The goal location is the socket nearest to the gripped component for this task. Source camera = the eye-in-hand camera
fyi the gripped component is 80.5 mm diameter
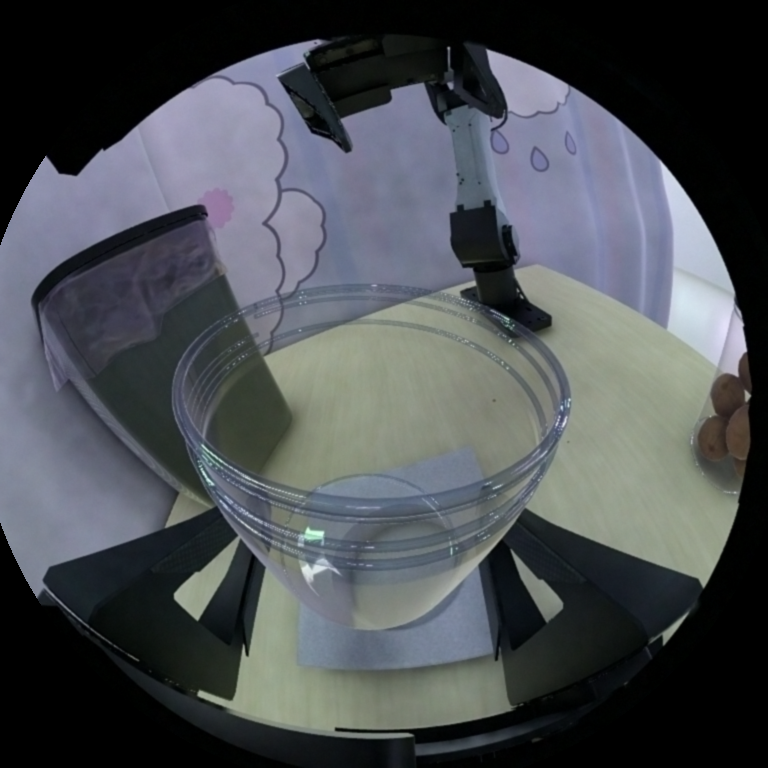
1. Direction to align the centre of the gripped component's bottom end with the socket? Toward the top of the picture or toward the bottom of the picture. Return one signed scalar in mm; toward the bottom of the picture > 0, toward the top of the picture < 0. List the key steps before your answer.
Leading end at (369, 545), socket at (395, 563)
Gap along the axis ≈ 42.6 mm
Pushed straight in, it lands at (397, 570)
Its miss has a component of 7.5 px toward the bottom of the picture
Scale that way ≈ 1.56 px/mm
Offset = 7.5 / 1.56 = 4.8 mm
So: -4.8

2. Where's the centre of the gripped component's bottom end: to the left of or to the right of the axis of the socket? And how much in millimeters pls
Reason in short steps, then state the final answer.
Leading end at (369, 545), socket at (395, 563)
Gap along the axis ≈ 42.6 mm
Pushed straight in, it lands at (397, 570)
Its miss has a component of 1.9 px right
Scale that way ≈ 1.69 px/mm
Offset = 1.9 / 1.69 = 1.1 mm
So: right, 1.1 mm

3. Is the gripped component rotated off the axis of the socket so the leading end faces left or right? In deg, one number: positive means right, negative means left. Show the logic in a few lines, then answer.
Leading end at (369, 545)
50 mm back along its center line: (370, 483)
If it were straight, that would be at (312, 487)
The difference has a component of 53.6 px right
At about 2.87 px/mm, that's 53.6 / 2.87 = 18.7 mm
Its back end leans asin(18.7 / 50) = 22° that way, so its leading end points left
So: -22
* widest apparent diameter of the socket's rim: 139 px
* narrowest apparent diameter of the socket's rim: 122 px
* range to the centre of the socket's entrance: 17.3 cm
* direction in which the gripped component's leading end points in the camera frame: [-0.05, 0.83, 0.56]
